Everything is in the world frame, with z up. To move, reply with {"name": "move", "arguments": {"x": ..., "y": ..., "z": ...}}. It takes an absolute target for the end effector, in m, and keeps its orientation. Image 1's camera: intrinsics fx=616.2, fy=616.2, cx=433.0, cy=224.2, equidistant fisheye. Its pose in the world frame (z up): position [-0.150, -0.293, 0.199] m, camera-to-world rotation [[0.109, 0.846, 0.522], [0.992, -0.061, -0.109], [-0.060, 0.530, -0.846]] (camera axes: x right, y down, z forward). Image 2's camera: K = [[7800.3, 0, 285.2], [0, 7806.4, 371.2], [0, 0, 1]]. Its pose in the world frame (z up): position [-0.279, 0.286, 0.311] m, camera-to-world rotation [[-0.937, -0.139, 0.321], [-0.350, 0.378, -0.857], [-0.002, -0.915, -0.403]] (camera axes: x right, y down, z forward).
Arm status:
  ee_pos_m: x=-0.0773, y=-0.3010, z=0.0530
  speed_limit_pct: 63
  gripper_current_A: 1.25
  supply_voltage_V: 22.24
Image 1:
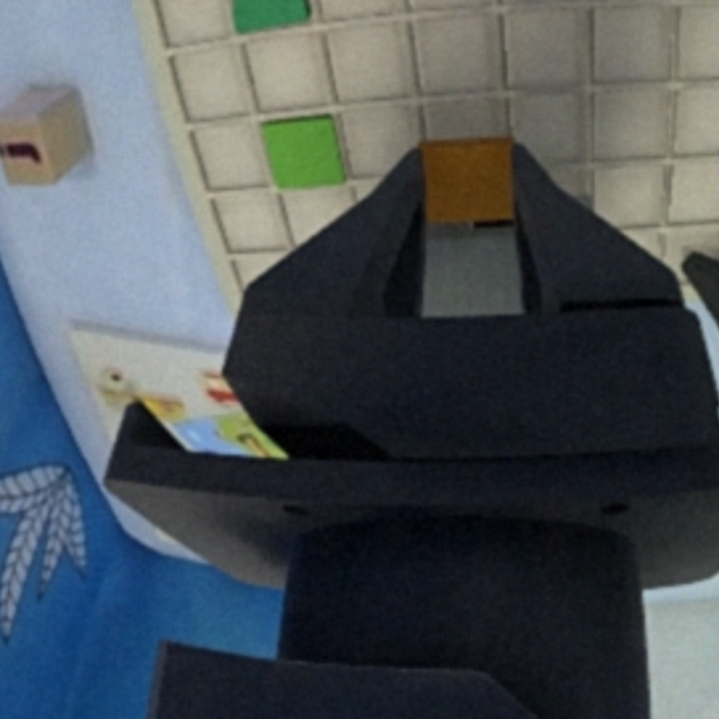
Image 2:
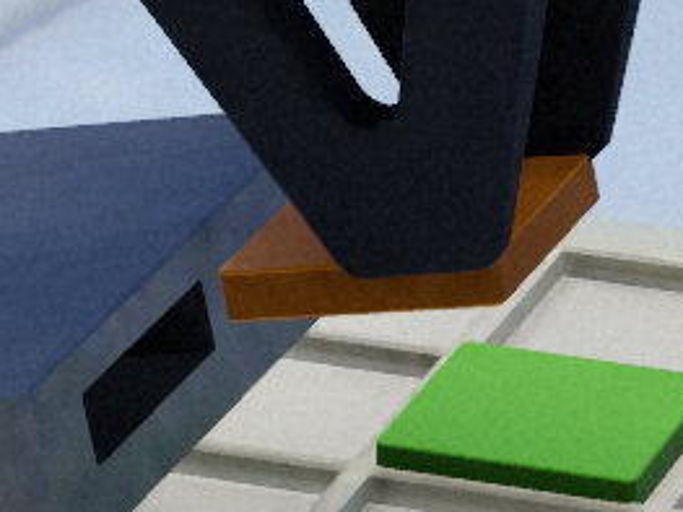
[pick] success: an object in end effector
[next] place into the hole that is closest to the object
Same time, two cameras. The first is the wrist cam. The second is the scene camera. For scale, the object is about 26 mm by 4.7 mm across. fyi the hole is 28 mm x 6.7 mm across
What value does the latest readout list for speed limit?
63%
